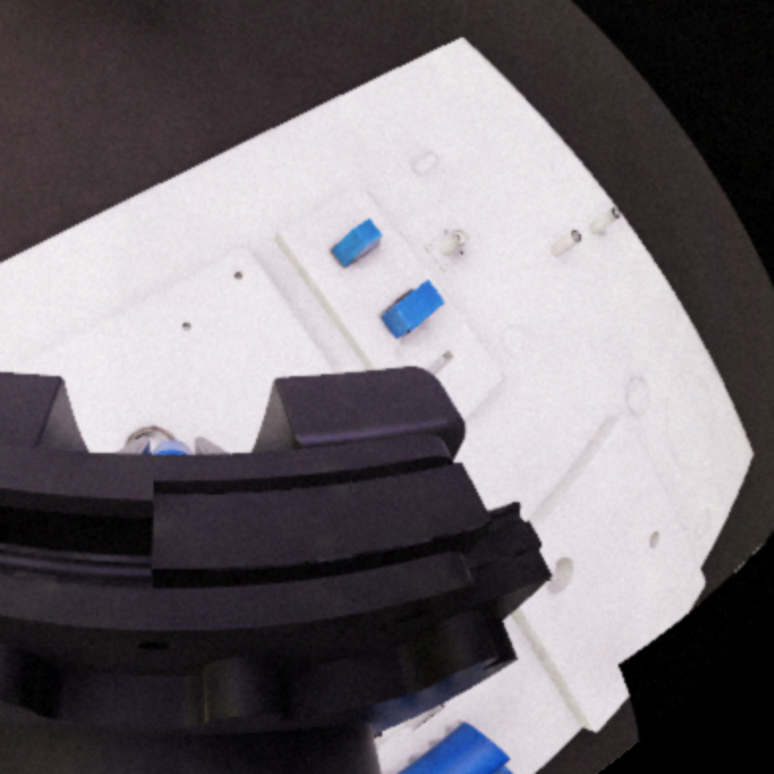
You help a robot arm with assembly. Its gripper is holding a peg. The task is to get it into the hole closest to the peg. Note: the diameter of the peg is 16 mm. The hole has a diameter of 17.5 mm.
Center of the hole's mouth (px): (151, 454)
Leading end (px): (172, 460)
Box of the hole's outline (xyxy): [127, 431, 175, 477]
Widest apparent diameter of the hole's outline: 48 px
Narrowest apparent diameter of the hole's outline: 45 px
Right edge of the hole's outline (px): (175, 454)
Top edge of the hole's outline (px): (151, 430)
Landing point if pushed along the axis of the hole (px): (172, 460)
